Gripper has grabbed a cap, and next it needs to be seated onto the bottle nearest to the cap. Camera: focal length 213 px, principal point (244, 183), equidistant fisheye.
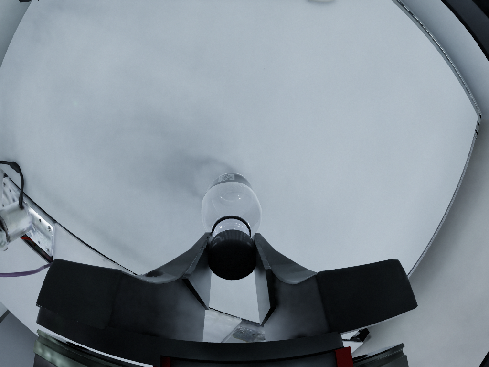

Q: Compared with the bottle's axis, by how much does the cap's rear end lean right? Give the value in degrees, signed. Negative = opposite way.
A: -1
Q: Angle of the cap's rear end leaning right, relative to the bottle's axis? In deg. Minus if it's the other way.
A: -1
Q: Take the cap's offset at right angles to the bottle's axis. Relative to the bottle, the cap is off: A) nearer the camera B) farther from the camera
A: A
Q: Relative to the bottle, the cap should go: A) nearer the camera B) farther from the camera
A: B
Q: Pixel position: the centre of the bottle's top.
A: (231, 243)
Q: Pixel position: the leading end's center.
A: (232, 250)
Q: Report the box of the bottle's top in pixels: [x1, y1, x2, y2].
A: [214, 228, 248, 257]
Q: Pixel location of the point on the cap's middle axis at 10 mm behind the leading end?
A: (232, 258)
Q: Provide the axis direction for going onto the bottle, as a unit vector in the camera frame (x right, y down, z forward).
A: [-0.06, -0.23, 0.97]
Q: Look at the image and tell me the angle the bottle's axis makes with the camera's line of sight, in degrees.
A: 29°
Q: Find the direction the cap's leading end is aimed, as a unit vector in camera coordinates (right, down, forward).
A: [-0.04, -0.23, 0.97]
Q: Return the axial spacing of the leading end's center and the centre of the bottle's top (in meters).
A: 0.0144 m
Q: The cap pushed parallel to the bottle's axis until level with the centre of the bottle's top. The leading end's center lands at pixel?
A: (232, 239)
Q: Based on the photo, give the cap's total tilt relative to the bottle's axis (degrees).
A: 1°
